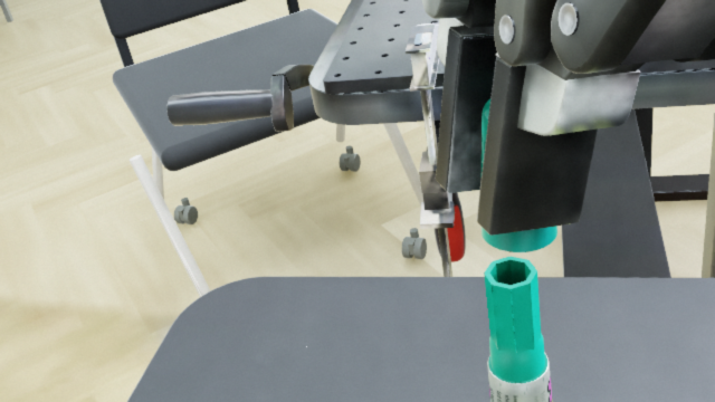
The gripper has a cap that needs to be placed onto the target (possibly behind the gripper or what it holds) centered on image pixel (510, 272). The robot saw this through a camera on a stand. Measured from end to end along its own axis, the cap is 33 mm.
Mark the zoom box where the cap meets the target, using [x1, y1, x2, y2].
[410, 200, 590, 380]
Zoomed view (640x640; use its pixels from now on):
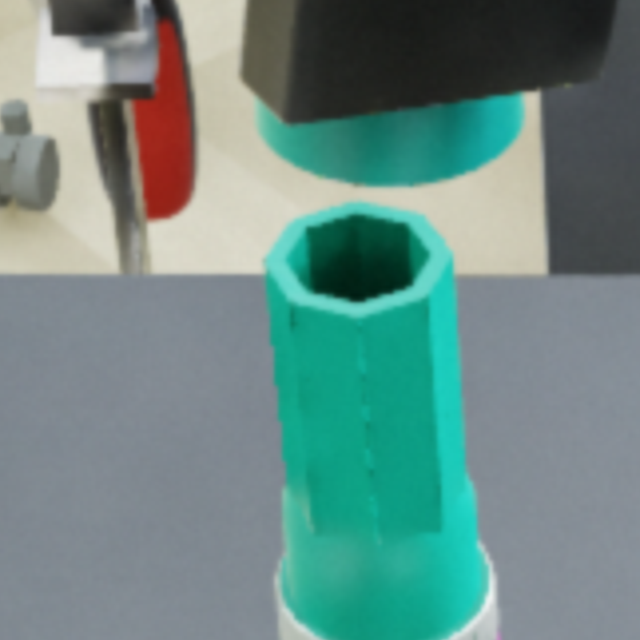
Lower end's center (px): (385, 115)
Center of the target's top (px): (357, 257)
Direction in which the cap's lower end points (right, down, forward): [0.11, 0.86, 0.49]
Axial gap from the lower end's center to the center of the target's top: 17.1 mm
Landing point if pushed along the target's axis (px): (400, 319)

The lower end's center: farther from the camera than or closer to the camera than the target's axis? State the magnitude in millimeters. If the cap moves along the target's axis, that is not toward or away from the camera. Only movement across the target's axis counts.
Closer, 7.0 mm

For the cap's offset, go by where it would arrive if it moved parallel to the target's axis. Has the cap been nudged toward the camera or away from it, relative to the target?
Toward it

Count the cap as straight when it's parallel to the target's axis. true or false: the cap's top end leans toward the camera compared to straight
false

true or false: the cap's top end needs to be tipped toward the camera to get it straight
true
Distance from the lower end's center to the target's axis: 7.5 mm
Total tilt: 4.2°
